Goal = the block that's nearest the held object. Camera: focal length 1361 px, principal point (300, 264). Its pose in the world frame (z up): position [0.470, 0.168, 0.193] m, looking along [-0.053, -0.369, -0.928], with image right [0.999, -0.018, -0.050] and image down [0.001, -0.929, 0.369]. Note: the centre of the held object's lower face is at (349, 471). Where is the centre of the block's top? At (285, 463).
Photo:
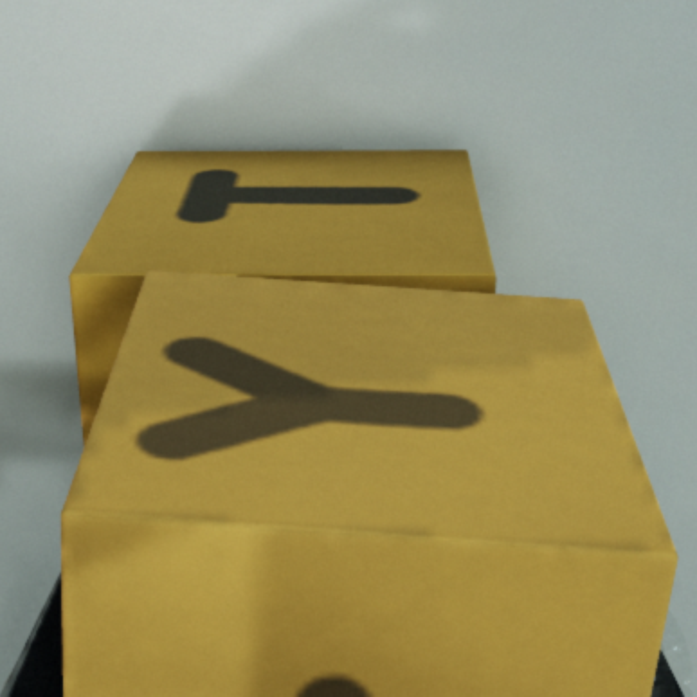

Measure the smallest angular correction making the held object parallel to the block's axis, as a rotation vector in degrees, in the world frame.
[-1, -1, 0]

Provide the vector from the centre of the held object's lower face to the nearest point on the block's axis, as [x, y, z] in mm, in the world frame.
[-7.8, -0.1, 0.0]

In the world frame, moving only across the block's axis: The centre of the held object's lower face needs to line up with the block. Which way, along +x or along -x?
-x

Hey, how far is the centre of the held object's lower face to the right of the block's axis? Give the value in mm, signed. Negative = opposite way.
7.7

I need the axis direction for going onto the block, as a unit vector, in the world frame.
[0.00, 0.00, -1.00]

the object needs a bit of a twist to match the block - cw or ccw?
ccw

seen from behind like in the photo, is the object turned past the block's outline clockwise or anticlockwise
clockwise

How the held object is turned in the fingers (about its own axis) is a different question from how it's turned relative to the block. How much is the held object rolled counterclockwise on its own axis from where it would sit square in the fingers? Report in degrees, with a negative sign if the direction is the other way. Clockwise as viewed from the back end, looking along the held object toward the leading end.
-5

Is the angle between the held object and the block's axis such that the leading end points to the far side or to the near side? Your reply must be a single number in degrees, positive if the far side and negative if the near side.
-1
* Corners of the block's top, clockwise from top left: (65, 272), (498, 273), (484, 635), (97, 629)
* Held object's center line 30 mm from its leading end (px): (348, 631)
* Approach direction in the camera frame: [0.05, -0.37, 0.93]
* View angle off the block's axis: 30°
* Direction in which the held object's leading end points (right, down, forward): [0.04, -0.39, 0.92]
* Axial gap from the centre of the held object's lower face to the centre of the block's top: 2.0 mm
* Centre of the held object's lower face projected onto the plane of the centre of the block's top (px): (349, 463)
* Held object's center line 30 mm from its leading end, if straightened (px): (344, 626)
